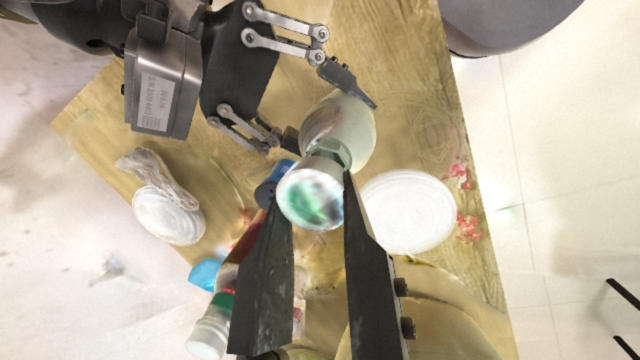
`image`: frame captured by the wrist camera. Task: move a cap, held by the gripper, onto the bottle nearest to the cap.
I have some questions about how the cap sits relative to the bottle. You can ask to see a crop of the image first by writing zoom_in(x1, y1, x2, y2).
zoom_in(250, 100, 370, 220)
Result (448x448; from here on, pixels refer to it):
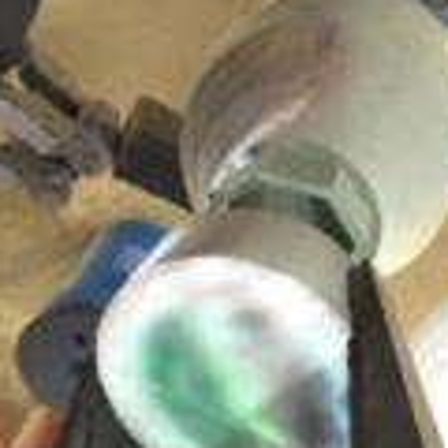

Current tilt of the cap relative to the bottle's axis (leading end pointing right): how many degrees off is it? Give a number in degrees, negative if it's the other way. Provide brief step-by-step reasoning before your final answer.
Leading end at (257, 321)
10 mm back along its center line: (238, 367)
If it were straight, that would be at (241, 366)
The difference has a component of 3.3 px left
At about 9.02 px/mm, that's 3.3 / 9.02 = 0.4 mm
Its tail end leans asin(0.4 / 10) = 2° that way, so its leading end points right
Final answer: 2

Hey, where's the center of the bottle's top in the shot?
(279, 256)

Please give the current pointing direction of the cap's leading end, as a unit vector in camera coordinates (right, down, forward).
[0.21, -0.48, 0.85]

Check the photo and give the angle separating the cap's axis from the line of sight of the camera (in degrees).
33°

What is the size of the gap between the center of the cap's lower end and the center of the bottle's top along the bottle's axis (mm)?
19.4 mm

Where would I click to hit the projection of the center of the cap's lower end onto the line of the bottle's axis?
(256, 324)

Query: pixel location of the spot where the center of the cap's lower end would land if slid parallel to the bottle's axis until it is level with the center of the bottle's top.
(281, 254)
